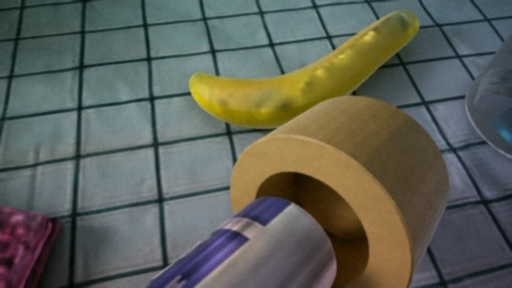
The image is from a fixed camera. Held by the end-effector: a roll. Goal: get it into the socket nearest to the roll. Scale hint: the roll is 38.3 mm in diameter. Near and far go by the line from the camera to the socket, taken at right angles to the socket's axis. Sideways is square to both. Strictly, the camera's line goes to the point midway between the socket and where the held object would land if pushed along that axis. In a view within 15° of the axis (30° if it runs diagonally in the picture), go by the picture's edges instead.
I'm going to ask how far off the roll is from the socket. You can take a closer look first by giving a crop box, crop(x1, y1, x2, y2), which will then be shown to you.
crop(210, 68, 430, 288)
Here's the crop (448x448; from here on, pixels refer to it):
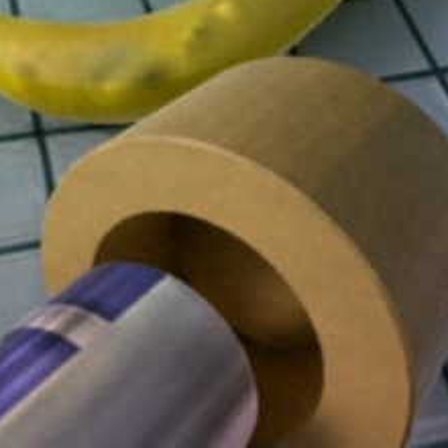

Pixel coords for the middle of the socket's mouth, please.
(195, 330)

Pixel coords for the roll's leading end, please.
(163, 352)

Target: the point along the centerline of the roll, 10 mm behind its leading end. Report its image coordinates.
(129, 387)

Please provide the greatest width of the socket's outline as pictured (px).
277 px

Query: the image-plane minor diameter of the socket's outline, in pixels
179 px

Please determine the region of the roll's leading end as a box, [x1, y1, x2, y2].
[82, 258, 261, 443]

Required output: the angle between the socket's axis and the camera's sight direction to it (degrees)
48°

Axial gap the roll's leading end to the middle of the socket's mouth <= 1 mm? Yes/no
yes

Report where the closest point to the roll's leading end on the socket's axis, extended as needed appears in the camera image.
(193, 332)

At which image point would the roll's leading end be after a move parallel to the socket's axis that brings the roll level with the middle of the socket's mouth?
(165, 351)

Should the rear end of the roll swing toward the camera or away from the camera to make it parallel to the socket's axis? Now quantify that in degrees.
toward, 1°

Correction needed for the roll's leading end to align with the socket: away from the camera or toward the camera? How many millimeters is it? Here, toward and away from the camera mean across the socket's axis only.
toward, 9 mm
